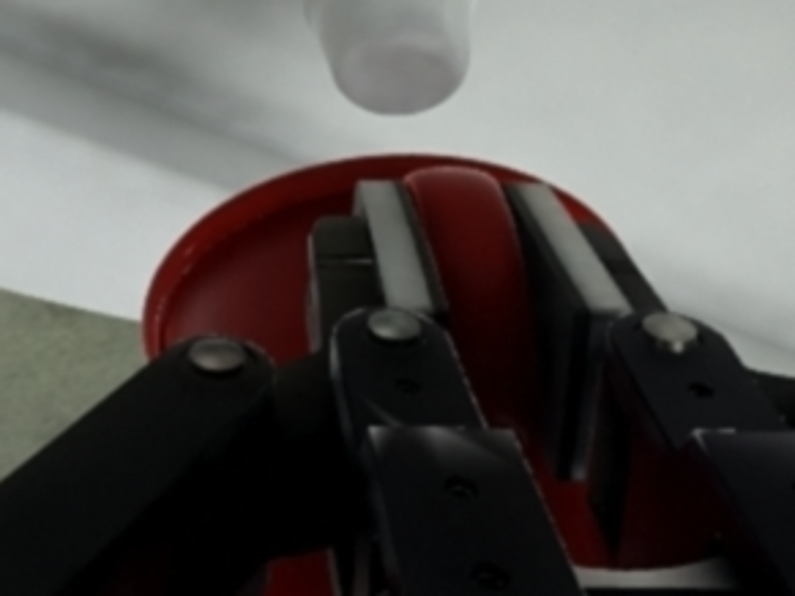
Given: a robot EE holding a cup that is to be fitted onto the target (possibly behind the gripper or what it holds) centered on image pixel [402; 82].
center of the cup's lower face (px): (386, 319)
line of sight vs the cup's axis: 53°
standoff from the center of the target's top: 43 mm
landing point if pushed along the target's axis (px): (365, 143)
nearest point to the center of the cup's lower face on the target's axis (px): (430, 261)

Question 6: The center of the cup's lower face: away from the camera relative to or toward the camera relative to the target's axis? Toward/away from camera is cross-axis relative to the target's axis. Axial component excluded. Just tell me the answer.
away

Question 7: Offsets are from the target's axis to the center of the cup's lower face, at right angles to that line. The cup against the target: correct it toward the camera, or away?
toward the camera

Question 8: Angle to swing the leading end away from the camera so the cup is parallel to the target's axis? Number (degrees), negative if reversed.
-7
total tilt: 7°
